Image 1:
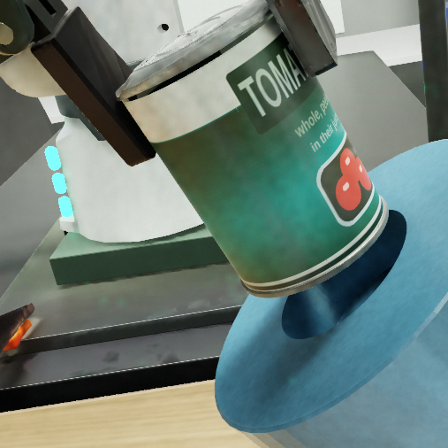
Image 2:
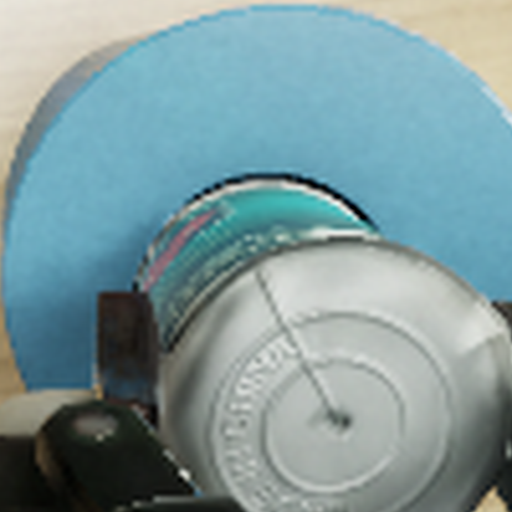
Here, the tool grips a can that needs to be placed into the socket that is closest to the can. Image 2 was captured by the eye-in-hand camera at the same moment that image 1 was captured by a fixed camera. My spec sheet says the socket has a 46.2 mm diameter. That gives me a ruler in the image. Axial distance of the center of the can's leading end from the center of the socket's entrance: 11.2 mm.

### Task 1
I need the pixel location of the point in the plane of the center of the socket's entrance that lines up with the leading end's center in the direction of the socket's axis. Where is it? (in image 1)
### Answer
(341, 270)

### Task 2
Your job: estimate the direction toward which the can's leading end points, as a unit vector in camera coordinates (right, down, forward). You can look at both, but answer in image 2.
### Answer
[0.02, -0.30, 0.95]

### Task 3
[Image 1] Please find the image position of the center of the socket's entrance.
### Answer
(341, 272)

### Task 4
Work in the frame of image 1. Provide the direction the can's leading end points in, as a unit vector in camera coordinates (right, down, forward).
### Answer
[0.47, 0.78, 0.42]

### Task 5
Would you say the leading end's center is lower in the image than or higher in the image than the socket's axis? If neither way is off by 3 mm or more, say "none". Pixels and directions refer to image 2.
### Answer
none

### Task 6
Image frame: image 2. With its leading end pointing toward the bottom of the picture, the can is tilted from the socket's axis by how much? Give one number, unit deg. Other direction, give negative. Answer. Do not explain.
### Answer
2

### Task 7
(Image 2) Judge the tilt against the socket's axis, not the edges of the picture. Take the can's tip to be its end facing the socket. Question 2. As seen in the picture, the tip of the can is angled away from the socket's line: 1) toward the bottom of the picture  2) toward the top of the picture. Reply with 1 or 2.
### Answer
1

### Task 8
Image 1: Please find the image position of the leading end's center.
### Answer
(314, 244)

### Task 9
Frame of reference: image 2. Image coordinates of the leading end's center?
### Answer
(260, 309)

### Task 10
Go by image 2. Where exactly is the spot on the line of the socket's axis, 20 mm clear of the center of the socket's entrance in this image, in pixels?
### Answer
(253, 327)

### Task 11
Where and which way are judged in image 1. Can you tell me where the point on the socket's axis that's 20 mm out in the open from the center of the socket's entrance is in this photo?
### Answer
(292, 224)

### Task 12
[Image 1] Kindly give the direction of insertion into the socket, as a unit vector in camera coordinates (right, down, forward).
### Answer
[0.68, 0.64, 0.36]

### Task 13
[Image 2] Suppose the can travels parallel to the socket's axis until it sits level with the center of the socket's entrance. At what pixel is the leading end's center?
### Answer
(267, 294)

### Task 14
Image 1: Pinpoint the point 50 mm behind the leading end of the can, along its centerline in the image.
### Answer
(218, 84)

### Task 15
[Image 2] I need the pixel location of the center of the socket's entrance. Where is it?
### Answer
(266, 299)

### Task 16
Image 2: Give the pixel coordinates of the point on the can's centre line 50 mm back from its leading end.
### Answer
(314, 392)

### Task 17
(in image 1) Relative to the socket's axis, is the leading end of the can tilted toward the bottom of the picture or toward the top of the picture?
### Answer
down

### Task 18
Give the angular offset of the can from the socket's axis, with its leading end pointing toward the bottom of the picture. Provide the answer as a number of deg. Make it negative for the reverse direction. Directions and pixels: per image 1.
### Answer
14

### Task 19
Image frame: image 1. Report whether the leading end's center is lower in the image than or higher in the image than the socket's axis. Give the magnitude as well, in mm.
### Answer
higher, 0.3 mm
